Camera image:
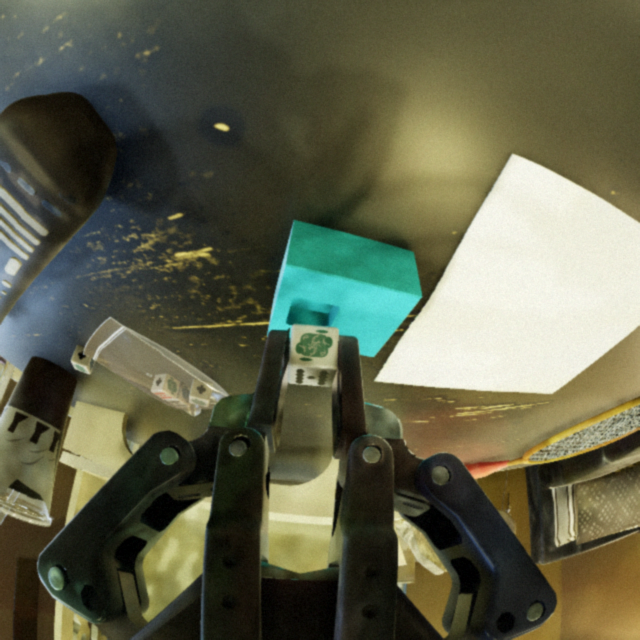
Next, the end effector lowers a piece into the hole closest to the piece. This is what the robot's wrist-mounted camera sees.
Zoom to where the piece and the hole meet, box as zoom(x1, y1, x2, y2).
zoom(230, 250, 400, 420)
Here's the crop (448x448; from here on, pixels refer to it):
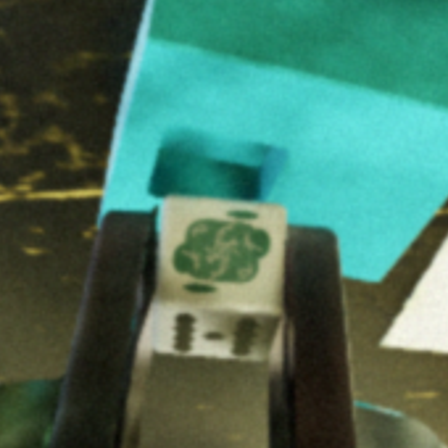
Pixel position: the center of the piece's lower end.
(221, 226)
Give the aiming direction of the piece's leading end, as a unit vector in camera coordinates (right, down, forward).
[0.04, -0.84, 0.55]
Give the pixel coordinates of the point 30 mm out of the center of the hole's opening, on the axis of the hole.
(199, 362)
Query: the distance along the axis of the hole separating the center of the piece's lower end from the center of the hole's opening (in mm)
11.1
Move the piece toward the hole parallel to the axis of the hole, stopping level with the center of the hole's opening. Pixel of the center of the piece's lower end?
(226, 161)
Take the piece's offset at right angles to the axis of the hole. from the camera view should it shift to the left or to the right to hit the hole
to the left
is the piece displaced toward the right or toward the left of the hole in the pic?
toward the right
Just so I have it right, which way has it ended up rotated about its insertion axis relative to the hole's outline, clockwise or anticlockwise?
Anticlockwise
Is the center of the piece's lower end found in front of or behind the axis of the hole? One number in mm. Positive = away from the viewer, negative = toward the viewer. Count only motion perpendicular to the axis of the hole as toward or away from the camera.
-3.1
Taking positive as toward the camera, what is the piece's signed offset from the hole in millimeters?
+3.1 mm
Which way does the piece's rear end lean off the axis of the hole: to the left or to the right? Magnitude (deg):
1° right
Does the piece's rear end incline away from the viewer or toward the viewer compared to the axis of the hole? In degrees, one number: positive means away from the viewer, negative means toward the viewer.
+3
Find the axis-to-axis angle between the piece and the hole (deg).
3
